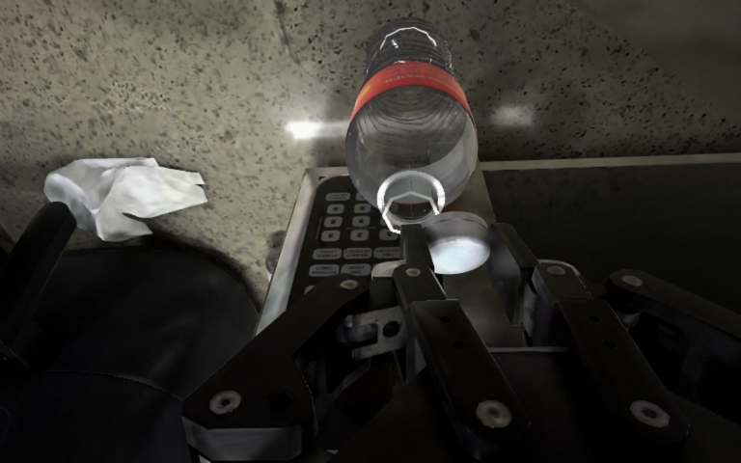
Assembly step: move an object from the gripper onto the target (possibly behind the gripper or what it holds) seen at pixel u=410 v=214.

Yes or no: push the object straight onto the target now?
No. Tilt the object's back end 17 degrees nearer to the camera, pivoting on its leading end. Shift the object 15.0 mm to the left and 2.6 mm nearer to the camera. Then guide it straight on.
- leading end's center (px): (450, 232)
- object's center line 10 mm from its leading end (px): (453, 254)
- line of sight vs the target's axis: 37 degrees
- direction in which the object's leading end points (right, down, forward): [-0.02, -0.83, 0.56]
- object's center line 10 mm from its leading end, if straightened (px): (453, 249)
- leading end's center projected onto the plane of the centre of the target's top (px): (448, 216)
